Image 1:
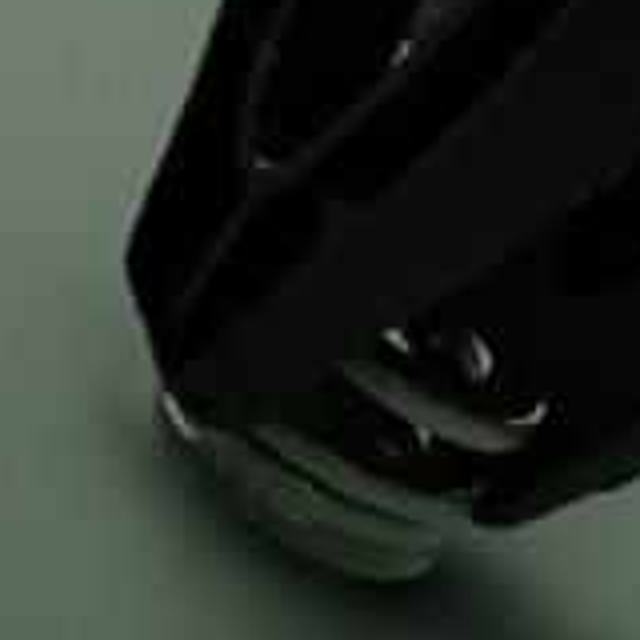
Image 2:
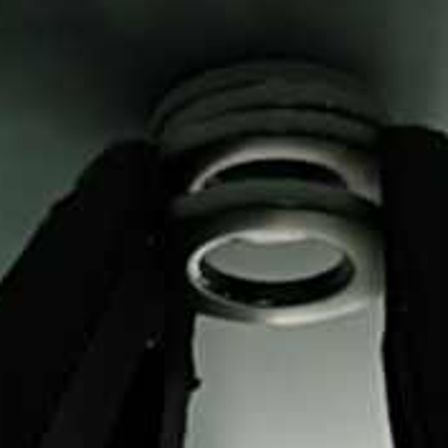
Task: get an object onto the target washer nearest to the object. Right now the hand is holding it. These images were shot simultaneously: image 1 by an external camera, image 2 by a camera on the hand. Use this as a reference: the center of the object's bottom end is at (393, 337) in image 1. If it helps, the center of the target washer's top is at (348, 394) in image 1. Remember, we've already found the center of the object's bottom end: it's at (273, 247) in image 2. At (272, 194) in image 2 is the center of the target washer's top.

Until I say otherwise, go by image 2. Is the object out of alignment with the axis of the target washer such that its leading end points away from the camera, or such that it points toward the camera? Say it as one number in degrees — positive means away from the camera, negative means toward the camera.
5
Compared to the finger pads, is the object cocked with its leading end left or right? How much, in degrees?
0 degrees
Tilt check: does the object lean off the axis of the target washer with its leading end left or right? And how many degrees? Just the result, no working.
Right, 2 degrees
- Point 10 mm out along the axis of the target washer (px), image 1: (438, 257)
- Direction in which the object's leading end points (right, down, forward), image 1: [-0.56, 0.70, 0.44]
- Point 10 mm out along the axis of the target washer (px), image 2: (275, 321)
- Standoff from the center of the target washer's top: 4.7 mm
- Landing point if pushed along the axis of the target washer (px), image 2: (272, 191)
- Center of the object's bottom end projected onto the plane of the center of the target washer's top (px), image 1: (352, 400)
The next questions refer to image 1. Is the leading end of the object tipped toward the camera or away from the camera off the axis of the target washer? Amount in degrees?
Away, 3 degrees
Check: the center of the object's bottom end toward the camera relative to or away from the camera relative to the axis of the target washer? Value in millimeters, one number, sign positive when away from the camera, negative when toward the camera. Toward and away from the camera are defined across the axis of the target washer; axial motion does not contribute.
-0.5
